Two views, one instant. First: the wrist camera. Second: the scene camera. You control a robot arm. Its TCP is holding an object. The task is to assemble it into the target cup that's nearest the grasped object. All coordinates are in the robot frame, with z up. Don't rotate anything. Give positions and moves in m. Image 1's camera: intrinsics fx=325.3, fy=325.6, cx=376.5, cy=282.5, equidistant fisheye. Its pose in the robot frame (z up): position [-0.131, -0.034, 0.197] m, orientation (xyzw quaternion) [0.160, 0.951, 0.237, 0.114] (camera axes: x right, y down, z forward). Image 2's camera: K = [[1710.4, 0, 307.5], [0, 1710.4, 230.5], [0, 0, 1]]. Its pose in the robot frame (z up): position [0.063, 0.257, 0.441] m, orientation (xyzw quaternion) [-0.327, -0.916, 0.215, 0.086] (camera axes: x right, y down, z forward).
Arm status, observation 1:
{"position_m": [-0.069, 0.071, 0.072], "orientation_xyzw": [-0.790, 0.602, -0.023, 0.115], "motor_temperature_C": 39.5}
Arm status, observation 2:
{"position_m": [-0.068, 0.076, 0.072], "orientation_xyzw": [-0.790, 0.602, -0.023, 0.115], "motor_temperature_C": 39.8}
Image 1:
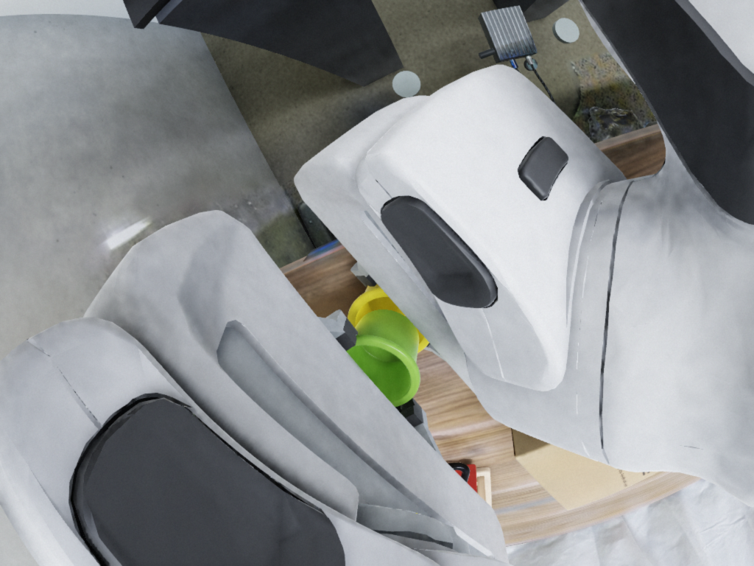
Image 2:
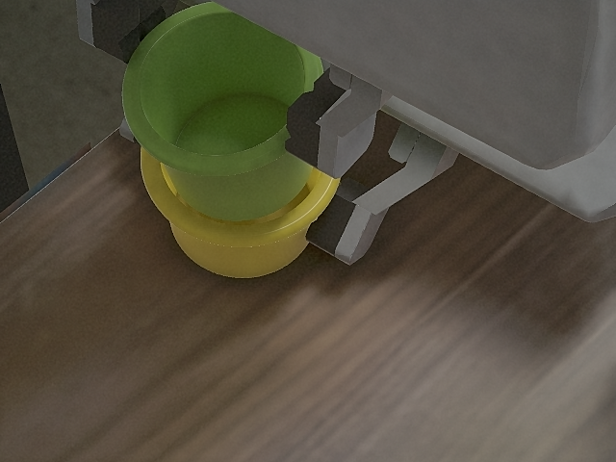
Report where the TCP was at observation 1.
[-0.069, 0.071, 0.072]

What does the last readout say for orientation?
[-0.790, 0.602, -0.023, 0.115]

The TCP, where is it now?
[-0.068, 0.076, 0.072]

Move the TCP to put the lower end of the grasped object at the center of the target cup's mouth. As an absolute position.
[-0.070, 0.073, 0.068]
